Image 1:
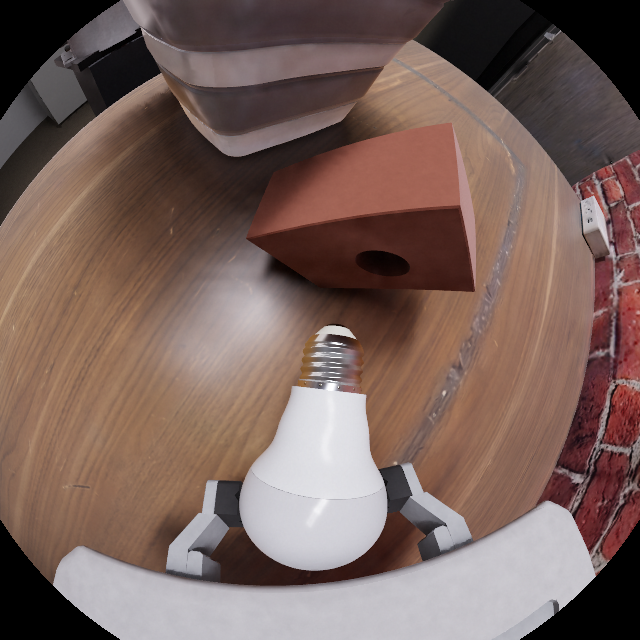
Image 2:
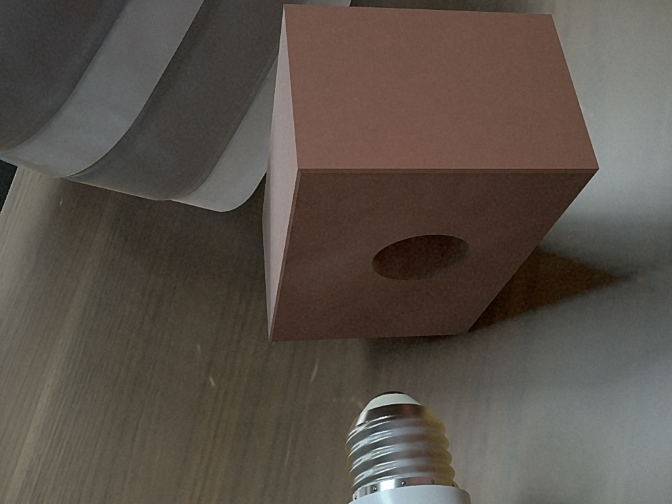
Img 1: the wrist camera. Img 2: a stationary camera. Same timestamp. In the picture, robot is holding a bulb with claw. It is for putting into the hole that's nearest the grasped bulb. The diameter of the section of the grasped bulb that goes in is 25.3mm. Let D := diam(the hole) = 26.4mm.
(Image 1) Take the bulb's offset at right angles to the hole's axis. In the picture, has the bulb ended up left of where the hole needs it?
Yes
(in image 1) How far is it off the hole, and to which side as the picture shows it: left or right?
14 mm to the left
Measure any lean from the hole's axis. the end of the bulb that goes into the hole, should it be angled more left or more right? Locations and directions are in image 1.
right
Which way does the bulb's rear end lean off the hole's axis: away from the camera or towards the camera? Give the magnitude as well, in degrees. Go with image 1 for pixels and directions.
towards, 5 degrees
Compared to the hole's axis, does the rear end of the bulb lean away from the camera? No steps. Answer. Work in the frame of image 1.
no
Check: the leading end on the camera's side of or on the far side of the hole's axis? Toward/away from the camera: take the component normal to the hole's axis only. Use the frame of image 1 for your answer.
camera's side
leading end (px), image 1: [337, 324]
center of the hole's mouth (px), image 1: [382, 264]
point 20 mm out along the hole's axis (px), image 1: [375, 304]
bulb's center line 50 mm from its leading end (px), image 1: [321, 445]
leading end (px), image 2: [389, 395]
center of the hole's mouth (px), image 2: [421, 258]
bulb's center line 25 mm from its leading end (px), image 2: [404, 494]
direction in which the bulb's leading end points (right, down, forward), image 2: [-0.10, -0.81, 0.58]
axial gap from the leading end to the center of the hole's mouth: 34 mm
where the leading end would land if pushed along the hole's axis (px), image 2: [373, 276]
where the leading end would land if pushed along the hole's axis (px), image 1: [352, 254]
